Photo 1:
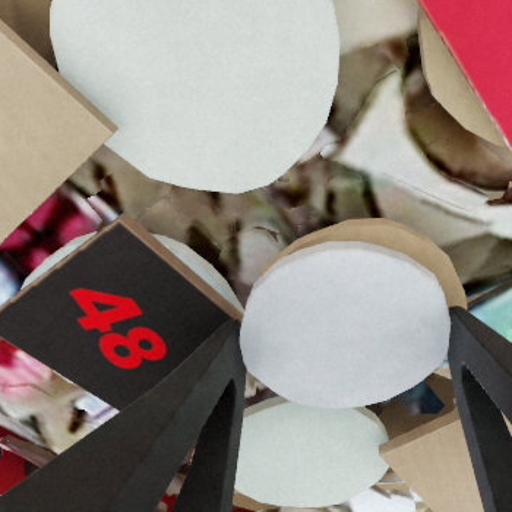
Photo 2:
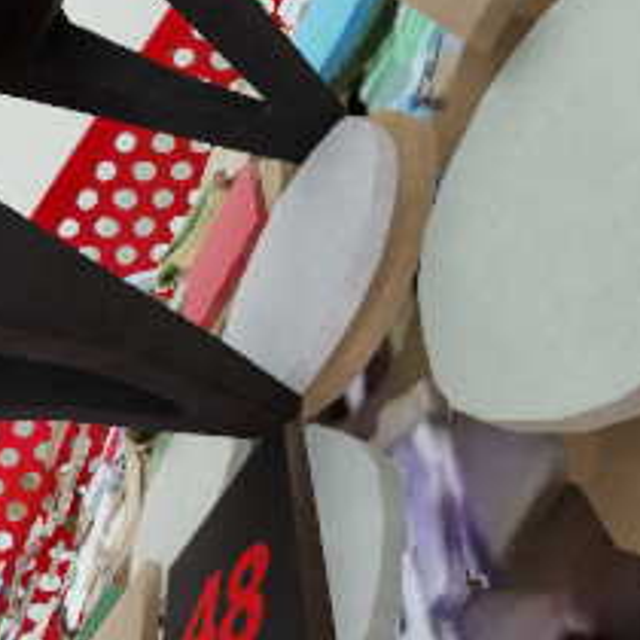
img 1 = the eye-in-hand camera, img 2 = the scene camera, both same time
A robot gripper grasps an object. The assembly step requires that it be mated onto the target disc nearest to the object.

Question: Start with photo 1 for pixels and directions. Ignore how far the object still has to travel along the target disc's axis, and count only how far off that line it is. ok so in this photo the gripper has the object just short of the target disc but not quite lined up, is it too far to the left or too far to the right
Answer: too far to the left
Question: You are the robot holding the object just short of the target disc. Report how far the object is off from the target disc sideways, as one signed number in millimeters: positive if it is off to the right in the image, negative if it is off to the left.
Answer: -3 mm
